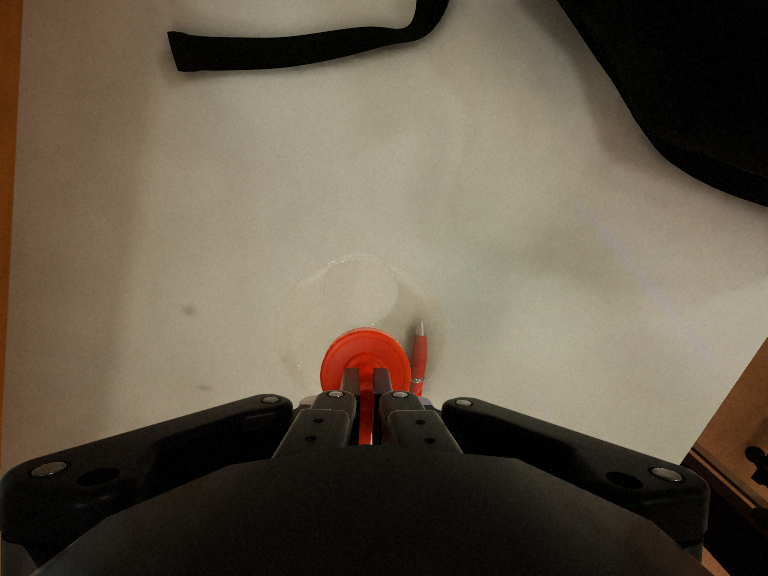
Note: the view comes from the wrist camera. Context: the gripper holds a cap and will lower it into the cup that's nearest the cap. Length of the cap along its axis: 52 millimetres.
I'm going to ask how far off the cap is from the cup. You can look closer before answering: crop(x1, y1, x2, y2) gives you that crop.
crop(180, 180, 550, 550)
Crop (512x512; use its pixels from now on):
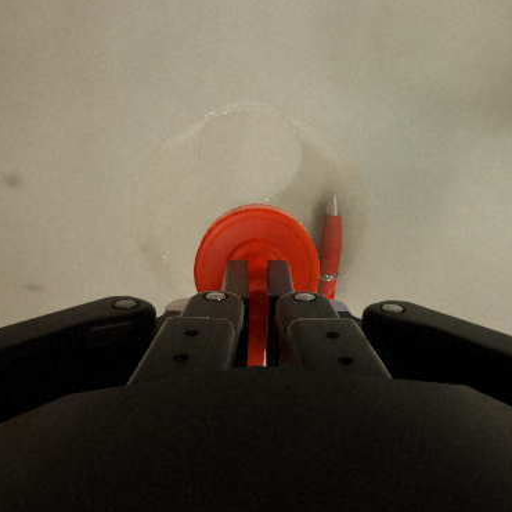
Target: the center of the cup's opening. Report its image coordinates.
x=252, y=222
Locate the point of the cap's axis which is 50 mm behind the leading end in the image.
x=258, y=307
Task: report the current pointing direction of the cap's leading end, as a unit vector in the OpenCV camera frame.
[-0.06, 0.01, 1.00]
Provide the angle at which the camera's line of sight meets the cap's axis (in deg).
12°
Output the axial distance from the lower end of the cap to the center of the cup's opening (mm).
23 mm
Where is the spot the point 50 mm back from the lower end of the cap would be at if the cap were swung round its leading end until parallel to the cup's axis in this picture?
x=262, y=368
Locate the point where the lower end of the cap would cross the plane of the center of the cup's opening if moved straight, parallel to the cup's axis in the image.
x=254, y=234
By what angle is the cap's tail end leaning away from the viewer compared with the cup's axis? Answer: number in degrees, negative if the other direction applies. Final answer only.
-19
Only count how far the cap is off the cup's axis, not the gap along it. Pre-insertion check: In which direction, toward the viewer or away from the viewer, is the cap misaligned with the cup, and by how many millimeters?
Away from the viewer, 6 mm
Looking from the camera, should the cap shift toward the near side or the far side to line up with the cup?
Near side
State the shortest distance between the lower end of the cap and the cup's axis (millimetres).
6 mm
